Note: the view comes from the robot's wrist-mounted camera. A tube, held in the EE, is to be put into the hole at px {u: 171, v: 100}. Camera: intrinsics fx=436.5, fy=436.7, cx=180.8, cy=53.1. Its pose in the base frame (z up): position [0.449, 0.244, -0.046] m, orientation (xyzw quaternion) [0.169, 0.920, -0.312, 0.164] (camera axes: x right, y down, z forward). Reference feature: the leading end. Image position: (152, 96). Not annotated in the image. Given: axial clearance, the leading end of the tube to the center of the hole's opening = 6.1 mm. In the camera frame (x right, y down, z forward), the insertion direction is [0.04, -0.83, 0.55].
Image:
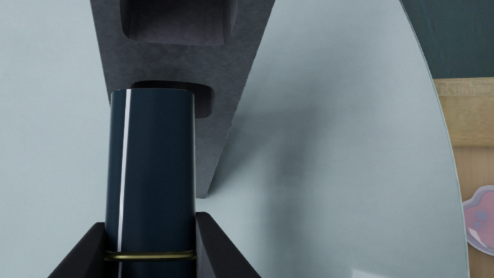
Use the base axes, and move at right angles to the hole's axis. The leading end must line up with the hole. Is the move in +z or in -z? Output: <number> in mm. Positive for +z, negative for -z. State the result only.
-14.3
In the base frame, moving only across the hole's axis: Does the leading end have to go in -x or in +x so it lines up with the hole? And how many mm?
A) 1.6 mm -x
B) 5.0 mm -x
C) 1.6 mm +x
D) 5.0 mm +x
C
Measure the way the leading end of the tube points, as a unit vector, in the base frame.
[-0.32, -0.91, 0.25]
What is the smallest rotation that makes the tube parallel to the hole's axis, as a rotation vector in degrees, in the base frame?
[14, -4, 4]
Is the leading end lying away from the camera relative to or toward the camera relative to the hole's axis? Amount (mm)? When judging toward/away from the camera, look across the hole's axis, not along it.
13.3 mm toward
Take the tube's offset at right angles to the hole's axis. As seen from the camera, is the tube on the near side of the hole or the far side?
near
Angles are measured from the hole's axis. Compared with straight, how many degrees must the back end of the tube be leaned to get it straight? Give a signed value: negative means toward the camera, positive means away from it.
-14°
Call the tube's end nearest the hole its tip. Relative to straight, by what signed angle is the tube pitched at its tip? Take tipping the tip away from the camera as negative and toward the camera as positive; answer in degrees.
+14°
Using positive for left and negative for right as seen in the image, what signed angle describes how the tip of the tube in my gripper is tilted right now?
4°
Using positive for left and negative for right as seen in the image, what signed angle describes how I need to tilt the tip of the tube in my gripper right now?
-4°
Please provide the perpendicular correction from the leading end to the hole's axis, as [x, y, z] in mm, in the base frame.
[1.6, -0.4, -14.3]
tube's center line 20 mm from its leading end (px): (151, 176)
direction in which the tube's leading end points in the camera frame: [0.00, -0.95, 0.33]
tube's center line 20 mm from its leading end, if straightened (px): (146, 172)
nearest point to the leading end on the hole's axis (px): (170, 119)
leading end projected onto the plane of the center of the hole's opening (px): (154, 76)
